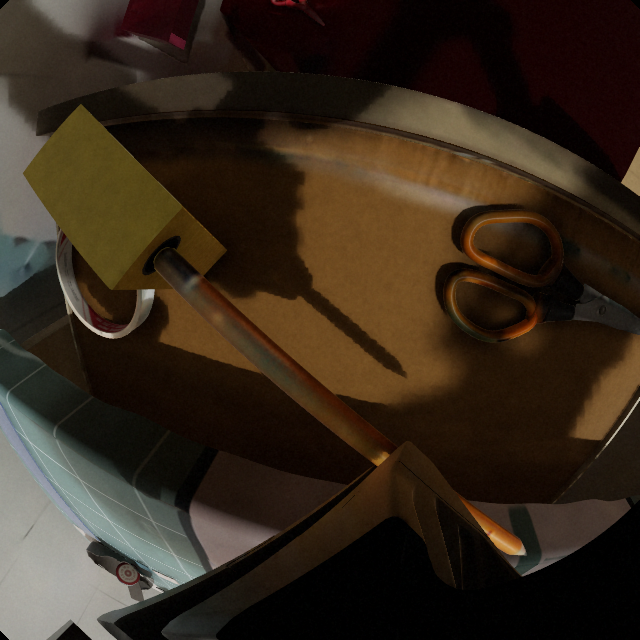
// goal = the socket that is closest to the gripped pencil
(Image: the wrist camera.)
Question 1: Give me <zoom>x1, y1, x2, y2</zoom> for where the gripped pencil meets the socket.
<zoom>100, 190, 240, 330</zoom>
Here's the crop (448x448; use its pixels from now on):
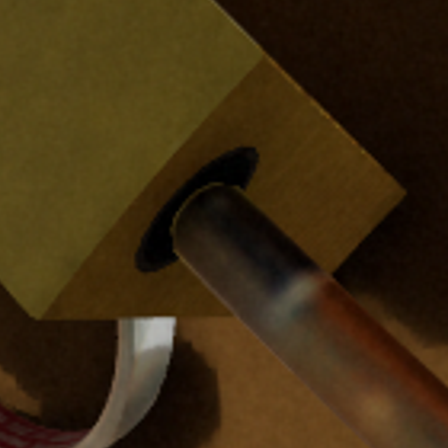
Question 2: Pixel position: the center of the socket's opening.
(197, 210)
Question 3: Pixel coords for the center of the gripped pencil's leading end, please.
(196, 209)
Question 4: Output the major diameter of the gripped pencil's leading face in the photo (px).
89
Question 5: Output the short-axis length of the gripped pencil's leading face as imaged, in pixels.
39
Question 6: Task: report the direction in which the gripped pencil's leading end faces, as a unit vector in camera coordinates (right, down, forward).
[-0.75, -0.67, -0.04]
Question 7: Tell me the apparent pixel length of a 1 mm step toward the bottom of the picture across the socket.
11.4
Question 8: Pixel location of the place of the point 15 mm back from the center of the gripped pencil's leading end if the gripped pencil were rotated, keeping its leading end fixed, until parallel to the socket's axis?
(318, 333)
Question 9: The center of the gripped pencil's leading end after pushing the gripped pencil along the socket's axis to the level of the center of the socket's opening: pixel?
(185, 197)
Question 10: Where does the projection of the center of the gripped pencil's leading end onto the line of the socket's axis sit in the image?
(208, 221)
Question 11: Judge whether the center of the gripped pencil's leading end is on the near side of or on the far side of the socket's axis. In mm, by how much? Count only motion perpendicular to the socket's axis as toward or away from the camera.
4.8 mm to the near side
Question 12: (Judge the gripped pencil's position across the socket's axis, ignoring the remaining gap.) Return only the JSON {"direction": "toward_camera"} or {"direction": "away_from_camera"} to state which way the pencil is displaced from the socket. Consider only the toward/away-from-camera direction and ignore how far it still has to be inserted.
{"direction": "toward_camera"}
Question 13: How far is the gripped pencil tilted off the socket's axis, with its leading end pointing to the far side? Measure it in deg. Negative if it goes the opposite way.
9.0
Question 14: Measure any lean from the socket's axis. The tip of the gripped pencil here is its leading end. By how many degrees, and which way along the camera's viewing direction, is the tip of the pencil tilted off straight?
9.0° away from the camera
